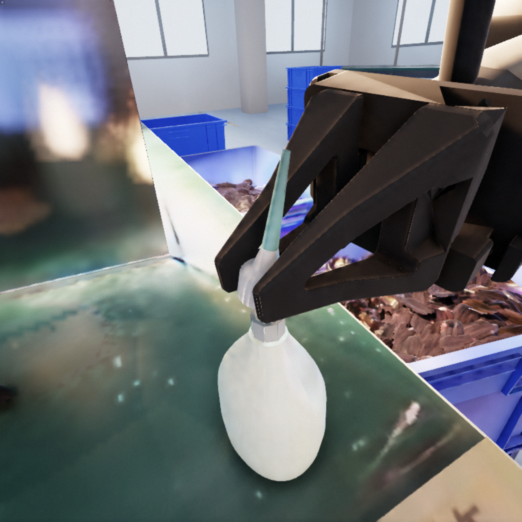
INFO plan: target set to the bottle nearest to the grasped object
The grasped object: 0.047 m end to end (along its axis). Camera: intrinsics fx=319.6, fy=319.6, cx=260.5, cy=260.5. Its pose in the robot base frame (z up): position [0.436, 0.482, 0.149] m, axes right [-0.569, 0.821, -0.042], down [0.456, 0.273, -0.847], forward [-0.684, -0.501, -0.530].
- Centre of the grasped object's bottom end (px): (261, 296)
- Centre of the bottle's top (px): (267, 314)
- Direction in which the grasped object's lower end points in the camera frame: [-0.13, 0.85, 0.51]
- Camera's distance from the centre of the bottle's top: 11.3 cm
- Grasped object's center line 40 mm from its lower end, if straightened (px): (255, 176)
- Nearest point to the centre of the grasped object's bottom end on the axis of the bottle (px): (266, 292)
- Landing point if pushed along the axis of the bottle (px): (262, 317)
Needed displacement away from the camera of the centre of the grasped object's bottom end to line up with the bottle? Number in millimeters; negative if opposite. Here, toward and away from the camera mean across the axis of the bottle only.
1.7
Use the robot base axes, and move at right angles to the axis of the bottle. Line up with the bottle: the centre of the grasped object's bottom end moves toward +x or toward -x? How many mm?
-x, 2.4 mm
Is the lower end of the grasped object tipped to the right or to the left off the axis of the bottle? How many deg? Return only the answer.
Left, 10°
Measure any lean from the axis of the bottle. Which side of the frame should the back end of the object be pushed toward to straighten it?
Left
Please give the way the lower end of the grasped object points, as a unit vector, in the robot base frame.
[0.12, -0.13, -0.98]
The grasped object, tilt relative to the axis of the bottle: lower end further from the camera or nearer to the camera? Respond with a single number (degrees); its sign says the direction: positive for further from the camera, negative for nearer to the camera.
-1
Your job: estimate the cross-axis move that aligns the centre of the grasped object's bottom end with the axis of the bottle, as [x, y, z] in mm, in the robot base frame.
[-2.4, 0.4, 0.0]
